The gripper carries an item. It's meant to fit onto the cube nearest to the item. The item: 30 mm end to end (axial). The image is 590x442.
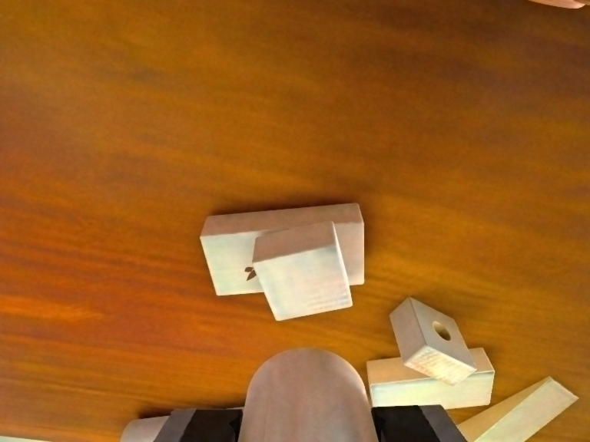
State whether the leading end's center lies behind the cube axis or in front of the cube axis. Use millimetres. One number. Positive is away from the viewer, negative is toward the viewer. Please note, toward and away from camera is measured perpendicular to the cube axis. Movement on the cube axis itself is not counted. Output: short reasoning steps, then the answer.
Leading end at [306, 399], cube at [304, 286]
Gap along the axis ≈ 45.9 mm
Pushed straight on, it lands at [302, 275]
Its miss has a component of 10.2 px toward the viewer
Scale that way ≈ 2.17 px/mm
Offset = 10.2 / 2.17 = 4.7 mm
Answer: -4.7

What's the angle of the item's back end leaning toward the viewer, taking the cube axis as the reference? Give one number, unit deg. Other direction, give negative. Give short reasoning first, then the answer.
If it were straight, the item would be seen about 58° from end-on
It's seen about 39° from end-on
Its back end leans 58 - 39 = 19° toward the viewer, so its leading end points away from the viewer
Answer: +19

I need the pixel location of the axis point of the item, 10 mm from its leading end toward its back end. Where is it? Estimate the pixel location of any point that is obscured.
[307, 431]

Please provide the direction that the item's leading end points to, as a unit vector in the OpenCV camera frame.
[0.01, -0.23, 0.97]

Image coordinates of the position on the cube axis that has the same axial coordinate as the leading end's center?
[308, 410]
